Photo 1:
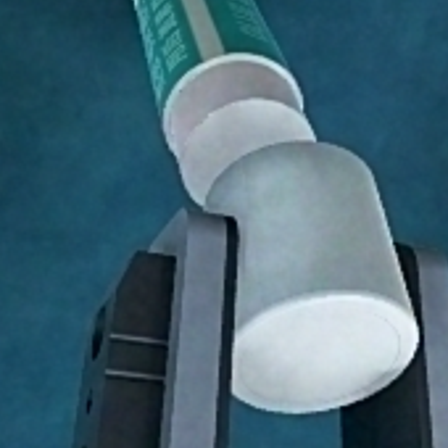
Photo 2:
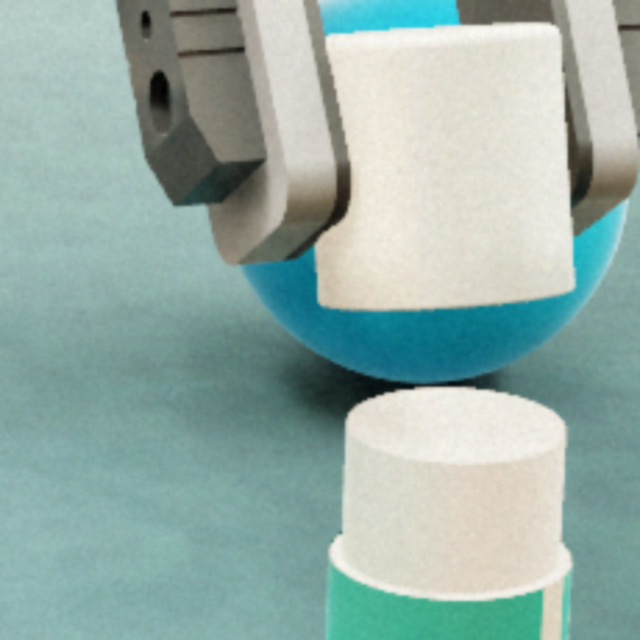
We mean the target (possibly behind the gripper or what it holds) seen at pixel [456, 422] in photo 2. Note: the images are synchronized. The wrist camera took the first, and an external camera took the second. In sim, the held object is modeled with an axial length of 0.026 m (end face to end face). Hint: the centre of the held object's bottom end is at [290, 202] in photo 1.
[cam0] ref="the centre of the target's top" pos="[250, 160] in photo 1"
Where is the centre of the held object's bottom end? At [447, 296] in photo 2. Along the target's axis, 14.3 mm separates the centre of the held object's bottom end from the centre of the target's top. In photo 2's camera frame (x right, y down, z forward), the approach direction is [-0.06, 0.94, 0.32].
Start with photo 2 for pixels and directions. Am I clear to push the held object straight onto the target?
Not yet. Swing the held object's rear end 6° right and 13° closer to the camera, pivoting on its leading end. Shift the held object 0.16 cm right and 0.30 cm farther from the camera. Then push it straight on.
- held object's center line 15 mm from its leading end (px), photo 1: [307, 287]
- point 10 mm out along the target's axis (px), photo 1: [263, 195]
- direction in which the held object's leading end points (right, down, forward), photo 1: [-0.17, -0.62, 0.77]
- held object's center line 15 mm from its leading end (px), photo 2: [437, 143]
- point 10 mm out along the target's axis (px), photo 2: [461, 328]
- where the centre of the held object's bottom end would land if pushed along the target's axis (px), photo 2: [440, 432]
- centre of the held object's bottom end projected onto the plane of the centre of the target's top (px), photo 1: [270, 152]
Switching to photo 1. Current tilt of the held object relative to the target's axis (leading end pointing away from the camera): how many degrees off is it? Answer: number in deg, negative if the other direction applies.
-12
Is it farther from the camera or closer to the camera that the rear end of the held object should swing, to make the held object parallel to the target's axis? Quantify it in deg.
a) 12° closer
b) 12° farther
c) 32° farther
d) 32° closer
a
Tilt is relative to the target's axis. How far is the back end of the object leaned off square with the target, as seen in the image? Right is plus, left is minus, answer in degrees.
-8°
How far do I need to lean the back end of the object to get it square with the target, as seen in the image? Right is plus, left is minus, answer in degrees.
8°
